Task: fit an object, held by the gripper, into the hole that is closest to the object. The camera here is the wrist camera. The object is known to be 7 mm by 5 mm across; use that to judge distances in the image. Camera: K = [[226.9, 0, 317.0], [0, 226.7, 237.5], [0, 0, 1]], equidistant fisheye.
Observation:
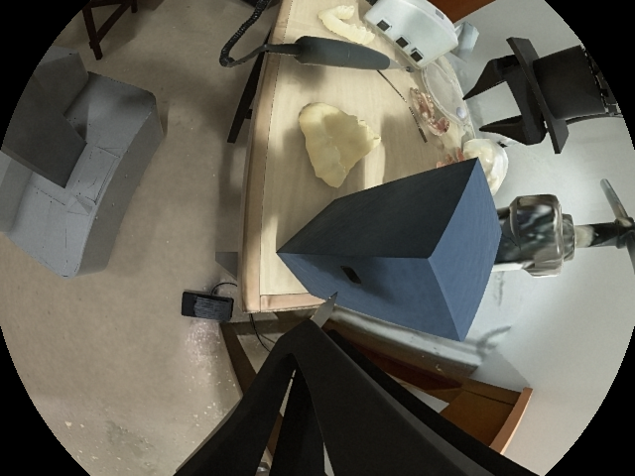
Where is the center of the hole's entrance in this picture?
[351, 275]
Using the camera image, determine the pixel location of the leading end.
[337, 292]
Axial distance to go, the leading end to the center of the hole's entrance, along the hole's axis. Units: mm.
6 mm
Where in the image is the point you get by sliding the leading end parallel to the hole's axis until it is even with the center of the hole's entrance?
[347, 280]
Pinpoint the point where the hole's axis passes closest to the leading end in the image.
[340, 288]
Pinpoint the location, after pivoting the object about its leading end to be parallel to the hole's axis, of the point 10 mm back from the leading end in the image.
[319, 311]
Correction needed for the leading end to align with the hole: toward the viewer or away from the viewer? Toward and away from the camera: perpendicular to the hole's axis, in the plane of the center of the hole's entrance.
toward
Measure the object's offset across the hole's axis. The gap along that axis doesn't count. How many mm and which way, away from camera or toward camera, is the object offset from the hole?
6 mm away from the camera.
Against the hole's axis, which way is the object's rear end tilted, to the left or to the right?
right
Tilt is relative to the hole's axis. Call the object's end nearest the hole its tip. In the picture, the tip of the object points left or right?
left
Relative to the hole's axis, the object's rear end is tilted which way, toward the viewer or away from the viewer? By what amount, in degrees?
1.8 degrees toward
